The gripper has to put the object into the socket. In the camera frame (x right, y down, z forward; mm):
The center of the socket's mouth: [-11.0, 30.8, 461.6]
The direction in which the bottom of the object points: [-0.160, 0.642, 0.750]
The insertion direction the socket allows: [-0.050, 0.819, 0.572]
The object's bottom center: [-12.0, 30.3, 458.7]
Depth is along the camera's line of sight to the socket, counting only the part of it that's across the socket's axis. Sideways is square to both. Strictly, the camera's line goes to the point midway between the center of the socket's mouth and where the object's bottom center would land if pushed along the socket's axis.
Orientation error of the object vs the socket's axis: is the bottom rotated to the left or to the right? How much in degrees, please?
7° left
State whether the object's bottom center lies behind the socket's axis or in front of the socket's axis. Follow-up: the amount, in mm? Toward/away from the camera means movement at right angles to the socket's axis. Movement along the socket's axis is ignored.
2.1 mm in front
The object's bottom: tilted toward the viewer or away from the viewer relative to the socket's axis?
away
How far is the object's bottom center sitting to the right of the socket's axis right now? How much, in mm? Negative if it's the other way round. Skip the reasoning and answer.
-1.1
